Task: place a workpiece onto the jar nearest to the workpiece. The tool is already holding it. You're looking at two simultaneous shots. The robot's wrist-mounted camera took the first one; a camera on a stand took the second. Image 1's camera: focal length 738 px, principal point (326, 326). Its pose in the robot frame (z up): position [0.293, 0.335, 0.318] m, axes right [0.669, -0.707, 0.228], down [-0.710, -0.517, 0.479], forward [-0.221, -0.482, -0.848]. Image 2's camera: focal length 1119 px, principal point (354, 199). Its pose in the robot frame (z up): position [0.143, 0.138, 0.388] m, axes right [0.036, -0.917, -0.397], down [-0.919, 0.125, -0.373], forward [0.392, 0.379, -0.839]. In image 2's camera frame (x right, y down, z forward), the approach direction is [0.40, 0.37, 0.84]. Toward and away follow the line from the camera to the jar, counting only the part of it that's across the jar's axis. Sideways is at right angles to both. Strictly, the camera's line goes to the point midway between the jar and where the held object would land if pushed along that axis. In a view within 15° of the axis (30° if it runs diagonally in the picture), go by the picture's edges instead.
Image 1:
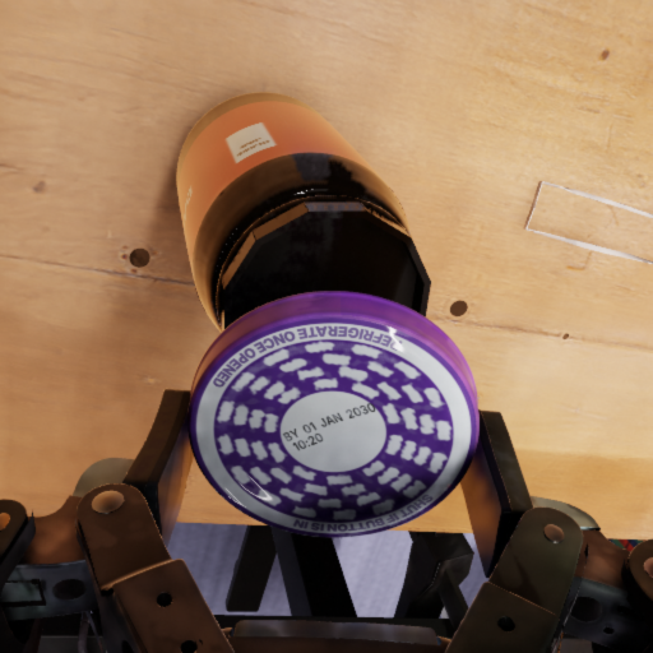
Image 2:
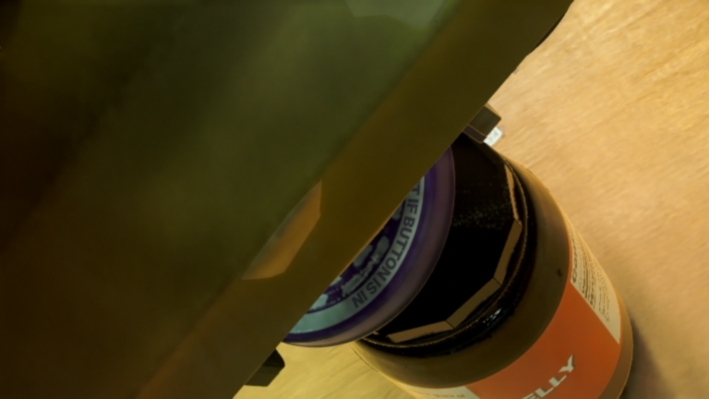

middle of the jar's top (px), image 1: (329, 311)
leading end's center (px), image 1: (333, 413)
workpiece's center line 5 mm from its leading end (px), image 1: (333, 427)
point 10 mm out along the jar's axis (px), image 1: (338, 328)
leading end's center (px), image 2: (321, 197)
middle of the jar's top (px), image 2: (401, 220)
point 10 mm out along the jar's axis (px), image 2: (386, 206)
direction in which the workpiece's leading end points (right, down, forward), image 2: [0.52, 0.16, 0.84]
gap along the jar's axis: 40.8 mm
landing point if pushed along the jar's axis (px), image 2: (389, 257)
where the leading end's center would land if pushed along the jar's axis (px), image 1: (299, 329)
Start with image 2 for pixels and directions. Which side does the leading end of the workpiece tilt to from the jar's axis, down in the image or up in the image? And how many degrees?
up, 14 degrees
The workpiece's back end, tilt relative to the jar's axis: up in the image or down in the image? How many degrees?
down, 14 degrees
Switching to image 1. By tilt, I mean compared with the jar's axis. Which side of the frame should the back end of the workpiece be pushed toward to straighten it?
Right
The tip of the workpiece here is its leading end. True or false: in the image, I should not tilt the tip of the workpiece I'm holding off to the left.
False
